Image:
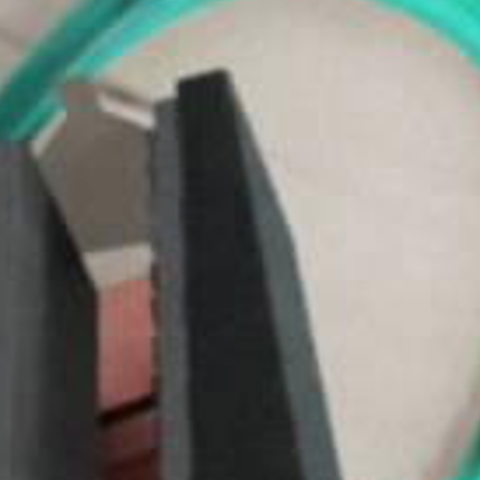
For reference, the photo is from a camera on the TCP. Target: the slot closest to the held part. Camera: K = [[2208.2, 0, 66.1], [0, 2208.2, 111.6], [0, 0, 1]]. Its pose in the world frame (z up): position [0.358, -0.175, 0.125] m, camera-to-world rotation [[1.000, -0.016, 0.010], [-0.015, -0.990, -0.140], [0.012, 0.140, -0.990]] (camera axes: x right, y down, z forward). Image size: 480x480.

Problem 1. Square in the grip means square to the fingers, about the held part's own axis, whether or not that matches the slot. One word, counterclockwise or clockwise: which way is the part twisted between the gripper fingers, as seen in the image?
clockwise
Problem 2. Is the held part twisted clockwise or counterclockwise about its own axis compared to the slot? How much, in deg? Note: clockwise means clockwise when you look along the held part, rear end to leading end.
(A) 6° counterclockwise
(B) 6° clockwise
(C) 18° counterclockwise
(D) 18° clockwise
D
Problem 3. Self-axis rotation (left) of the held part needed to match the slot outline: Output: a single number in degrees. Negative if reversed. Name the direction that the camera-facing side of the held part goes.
-18
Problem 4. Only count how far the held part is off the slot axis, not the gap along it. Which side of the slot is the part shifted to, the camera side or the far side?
The camera side, 2.0 mm.
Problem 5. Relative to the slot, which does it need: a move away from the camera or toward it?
away
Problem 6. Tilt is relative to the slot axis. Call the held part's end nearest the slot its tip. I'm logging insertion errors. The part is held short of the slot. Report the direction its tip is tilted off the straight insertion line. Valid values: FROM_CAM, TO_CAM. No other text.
FROM_CAM
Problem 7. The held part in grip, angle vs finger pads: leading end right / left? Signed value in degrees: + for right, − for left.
0
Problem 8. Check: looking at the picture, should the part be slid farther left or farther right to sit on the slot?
Farther left
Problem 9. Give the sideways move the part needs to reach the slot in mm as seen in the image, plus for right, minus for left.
-2.3 mm
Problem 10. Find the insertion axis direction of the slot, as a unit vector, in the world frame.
[0.34, -0.94, 0.00]
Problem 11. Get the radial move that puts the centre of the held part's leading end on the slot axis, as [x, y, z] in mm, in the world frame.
[-2.2, -0.8, -2.0]
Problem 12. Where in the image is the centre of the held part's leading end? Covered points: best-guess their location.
[137, 257]
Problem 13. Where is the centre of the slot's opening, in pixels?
[163, 397]
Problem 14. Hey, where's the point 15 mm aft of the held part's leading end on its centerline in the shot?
[82, 125]
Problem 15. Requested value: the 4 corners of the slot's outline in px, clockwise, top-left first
[94, 414], [229, 365], [234, 379], [96, 429]
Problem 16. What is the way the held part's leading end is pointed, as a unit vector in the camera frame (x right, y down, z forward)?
[0.33, 0.77, 0.55]
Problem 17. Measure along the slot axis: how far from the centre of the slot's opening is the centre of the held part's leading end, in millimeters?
13.2 mm
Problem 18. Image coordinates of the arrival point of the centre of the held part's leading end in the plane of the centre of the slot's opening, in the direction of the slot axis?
[189, 394]
